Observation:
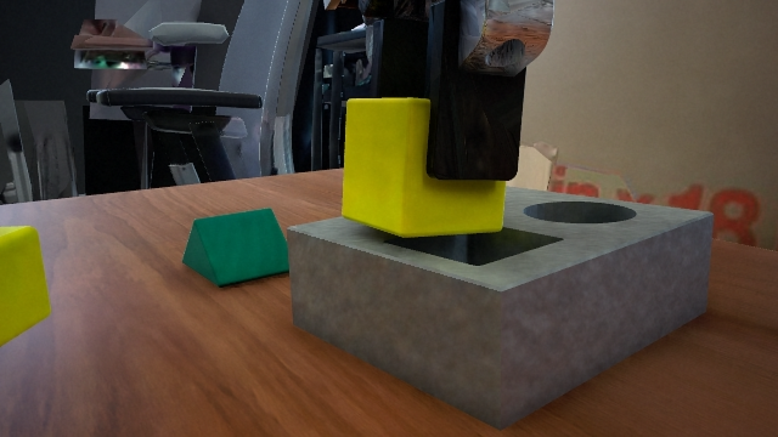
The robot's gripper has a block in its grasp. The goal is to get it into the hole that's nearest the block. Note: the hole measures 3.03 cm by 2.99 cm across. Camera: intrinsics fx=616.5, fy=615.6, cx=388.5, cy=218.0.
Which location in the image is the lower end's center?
x=419, y=225

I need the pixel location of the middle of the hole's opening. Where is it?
x=472, y=240

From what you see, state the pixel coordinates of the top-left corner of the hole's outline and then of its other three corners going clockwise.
x=381, y=241, x=469, y=220, x=566, y=239, x=476, y=267

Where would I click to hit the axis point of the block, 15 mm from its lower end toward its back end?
x=423, y=164

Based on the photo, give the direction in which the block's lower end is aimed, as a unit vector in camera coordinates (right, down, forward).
[-0.05, 0.99, 0.15]

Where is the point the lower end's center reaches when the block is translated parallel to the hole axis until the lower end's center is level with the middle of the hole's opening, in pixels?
x=419, y=232

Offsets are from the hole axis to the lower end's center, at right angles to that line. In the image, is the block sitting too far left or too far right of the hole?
Left

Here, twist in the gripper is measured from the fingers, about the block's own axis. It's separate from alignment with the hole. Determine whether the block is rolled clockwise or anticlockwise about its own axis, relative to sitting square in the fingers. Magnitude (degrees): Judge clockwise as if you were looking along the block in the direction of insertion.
8.4° anticlockwise

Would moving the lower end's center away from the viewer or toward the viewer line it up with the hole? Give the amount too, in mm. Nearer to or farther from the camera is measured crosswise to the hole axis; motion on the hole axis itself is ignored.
8.3 mm toward

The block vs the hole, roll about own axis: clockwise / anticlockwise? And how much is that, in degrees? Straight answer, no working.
8.6° clockwise

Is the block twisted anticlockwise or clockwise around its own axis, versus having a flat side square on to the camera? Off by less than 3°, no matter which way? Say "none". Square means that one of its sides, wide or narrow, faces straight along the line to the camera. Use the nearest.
anticlockwise

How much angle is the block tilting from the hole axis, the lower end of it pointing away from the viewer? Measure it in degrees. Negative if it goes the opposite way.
-4.0
